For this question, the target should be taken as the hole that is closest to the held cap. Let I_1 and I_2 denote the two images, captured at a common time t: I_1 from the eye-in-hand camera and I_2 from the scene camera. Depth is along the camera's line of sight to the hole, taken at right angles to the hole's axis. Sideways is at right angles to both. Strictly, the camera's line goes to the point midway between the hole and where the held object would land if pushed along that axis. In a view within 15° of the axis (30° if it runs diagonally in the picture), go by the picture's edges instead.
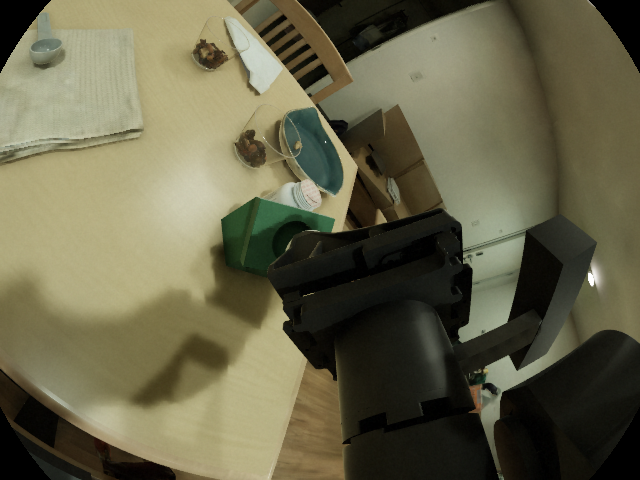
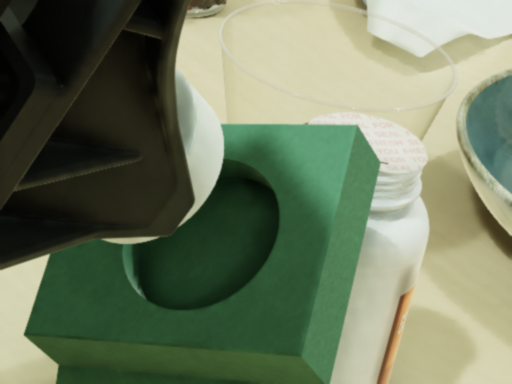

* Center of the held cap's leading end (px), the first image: (308, 253)
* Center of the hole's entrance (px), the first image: (294, 243)
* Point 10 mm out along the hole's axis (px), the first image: (297, 246)
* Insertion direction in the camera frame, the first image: [-0.43, -0.26, 0.86]
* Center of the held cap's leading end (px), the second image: (143, 163)
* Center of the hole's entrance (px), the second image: (199, 232)
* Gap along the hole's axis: 36 mm
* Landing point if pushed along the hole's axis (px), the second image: (200, 230)
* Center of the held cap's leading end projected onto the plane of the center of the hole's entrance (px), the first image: (294, 242)
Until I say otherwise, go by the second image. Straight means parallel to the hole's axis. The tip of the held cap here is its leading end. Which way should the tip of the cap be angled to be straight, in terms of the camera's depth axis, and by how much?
Toward the camera, 4°
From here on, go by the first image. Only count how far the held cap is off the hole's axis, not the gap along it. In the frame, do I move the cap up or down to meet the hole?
down
